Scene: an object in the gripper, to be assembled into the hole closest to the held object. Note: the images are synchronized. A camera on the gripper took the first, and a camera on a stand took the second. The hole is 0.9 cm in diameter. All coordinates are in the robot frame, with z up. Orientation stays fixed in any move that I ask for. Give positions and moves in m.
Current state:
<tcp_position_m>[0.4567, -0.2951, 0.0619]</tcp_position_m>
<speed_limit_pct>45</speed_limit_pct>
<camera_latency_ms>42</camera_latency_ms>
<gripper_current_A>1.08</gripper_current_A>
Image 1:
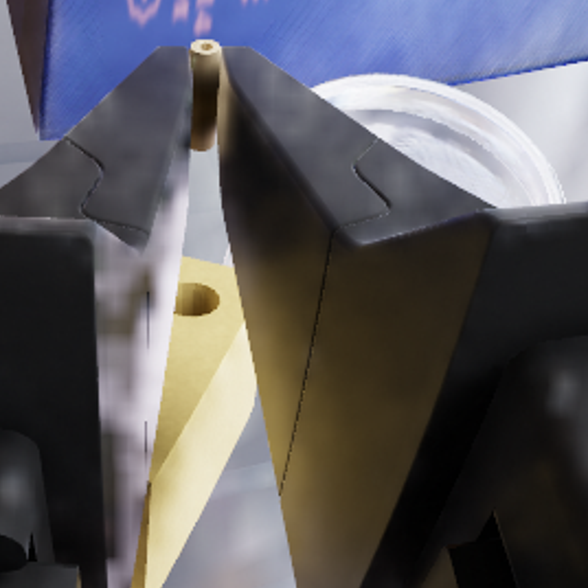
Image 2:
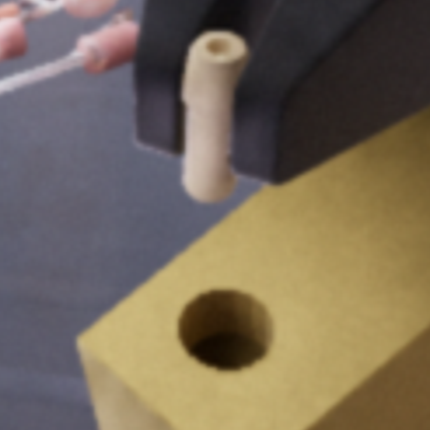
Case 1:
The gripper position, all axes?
[0.4567, -0.2951, 0.0619]
